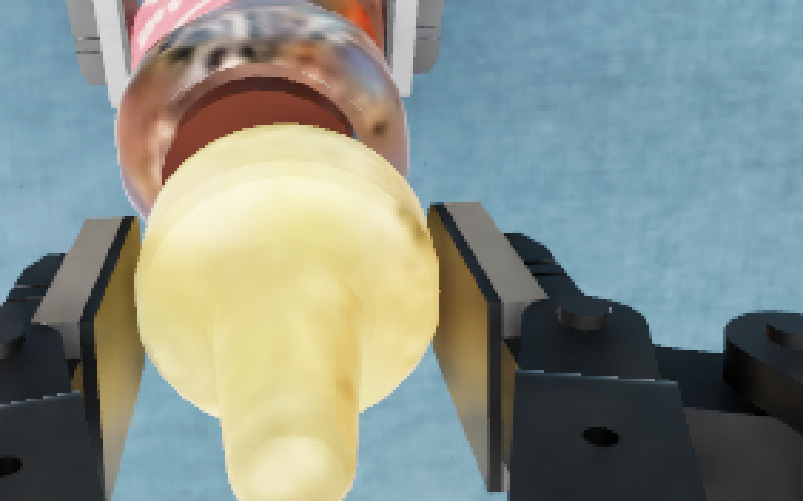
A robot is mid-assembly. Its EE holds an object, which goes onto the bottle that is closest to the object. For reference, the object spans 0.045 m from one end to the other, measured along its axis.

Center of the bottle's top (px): (264, 189)
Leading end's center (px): (286, 254)
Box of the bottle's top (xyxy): [161, 92, 367, 281]
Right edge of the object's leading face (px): (428, 246)
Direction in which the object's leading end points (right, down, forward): [-0.03, -0.29, 0.96]
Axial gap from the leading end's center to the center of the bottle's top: 31 mm
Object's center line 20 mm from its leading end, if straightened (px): (291, 327)
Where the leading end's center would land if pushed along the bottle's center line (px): (280, 172)
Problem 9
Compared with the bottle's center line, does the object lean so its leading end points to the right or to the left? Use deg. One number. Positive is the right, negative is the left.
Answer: +1.0
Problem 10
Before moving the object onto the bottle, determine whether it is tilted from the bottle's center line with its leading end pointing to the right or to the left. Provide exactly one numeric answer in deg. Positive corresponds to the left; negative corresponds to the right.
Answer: -1.0
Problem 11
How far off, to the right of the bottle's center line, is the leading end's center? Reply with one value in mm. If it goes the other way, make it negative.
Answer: +3
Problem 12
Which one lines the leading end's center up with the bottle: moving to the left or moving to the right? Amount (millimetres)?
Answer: Left, 3 mm
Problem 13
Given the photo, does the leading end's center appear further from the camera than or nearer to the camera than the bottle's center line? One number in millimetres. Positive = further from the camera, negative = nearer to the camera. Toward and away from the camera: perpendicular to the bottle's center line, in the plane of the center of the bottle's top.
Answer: -3
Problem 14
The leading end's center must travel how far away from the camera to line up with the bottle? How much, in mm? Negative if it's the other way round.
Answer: +3
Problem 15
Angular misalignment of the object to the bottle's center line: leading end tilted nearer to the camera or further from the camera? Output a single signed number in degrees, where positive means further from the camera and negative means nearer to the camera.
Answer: -1.3
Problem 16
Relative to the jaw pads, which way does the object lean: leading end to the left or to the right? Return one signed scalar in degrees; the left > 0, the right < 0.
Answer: -0.6
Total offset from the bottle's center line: 4 mm
